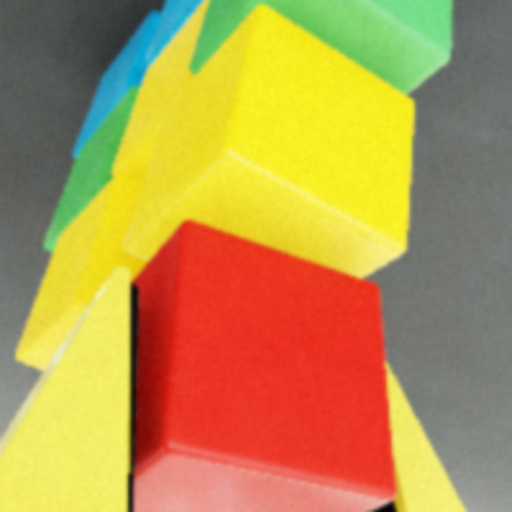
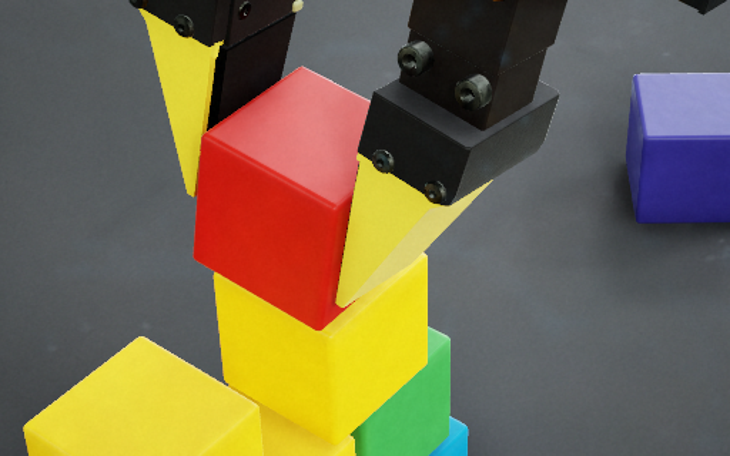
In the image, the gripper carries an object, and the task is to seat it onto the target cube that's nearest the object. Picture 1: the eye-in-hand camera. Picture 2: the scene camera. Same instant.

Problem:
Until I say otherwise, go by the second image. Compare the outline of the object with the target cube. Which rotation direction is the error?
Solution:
Counterclockwise
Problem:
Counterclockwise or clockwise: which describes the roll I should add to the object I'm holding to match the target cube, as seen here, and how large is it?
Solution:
Clockwise, 4°.
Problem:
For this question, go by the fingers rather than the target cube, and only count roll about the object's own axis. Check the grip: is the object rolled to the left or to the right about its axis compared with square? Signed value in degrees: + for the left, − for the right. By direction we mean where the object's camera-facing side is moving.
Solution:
-2
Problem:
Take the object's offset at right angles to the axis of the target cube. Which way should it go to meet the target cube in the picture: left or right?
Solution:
Right
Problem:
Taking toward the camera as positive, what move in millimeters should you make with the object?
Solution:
-4.4 mm
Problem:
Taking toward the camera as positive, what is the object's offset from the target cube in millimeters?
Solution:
4.4 mm
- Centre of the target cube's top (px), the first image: (258, 252)
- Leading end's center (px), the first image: (234, 301)
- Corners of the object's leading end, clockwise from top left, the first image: (184, 213), (382, 281), (271, 368), (96, 319)
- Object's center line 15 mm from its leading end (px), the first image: (230, 399)
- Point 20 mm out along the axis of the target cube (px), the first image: (234, 381)
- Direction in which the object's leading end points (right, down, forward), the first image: [0.00, -0.79, 0.62]
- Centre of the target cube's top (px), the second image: (320, 262)
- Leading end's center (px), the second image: (302, 257)
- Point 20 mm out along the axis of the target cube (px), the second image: (316, 181)
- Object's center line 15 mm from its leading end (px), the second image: (310, 196)
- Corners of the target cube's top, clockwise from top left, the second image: (209, 272), (311, 193), (431, 253), (330, 339)
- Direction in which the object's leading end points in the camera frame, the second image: [-0.11, 0.76, 0.64]
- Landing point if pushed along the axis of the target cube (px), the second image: (303, 279)
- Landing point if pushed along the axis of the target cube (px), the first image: (240, 269)
